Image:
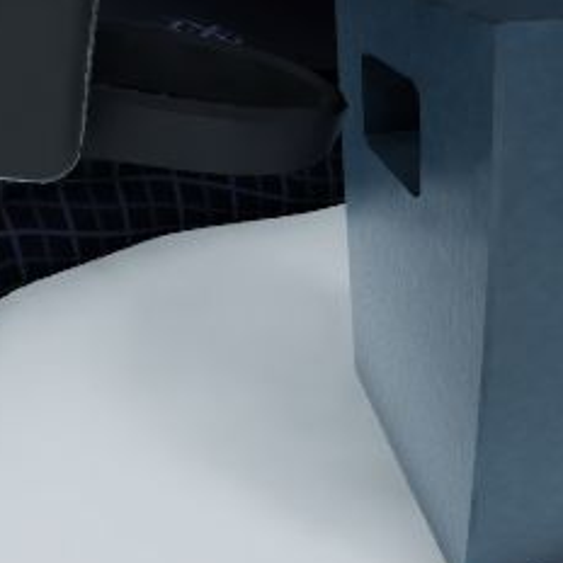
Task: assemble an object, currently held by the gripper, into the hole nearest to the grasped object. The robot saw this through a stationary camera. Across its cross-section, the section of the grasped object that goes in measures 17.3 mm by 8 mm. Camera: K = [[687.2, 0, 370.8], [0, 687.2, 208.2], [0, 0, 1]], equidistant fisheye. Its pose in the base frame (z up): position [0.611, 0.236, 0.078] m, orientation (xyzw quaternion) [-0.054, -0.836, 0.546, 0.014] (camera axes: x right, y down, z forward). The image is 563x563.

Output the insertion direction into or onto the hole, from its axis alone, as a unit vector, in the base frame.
[-0.98, -0.18, 0.00]
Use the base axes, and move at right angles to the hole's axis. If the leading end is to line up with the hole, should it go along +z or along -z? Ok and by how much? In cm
0.02 cm -z
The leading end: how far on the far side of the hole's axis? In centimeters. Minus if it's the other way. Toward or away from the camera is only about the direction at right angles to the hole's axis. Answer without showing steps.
-0.03
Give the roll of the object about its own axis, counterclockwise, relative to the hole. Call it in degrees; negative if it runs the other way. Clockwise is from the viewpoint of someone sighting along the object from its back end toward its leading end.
-19.9
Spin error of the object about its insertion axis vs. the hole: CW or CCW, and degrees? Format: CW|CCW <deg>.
CW 19.9
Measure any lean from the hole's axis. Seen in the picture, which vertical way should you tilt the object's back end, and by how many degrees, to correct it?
Down, 16.1°
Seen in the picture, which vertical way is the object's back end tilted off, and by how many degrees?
Up, 16.1°
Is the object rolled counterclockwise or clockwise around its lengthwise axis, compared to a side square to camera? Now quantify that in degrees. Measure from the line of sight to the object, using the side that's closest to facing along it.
32.2° clockwise
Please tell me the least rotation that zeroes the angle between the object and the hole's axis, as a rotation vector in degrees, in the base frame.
[-3, 18, -5]
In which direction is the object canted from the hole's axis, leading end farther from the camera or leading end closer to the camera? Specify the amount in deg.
10.5° farther
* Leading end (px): (336, 123)
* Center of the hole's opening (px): (387, 118)
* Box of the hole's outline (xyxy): [360, 47, 421, 205]
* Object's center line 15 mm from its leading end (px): (210, 100)
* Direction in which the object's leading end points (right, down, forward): [0.89, 0.12, 0.43]
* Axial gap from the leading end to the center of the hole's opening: 0.63 cm
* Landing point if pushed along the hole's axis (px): (388, 116)
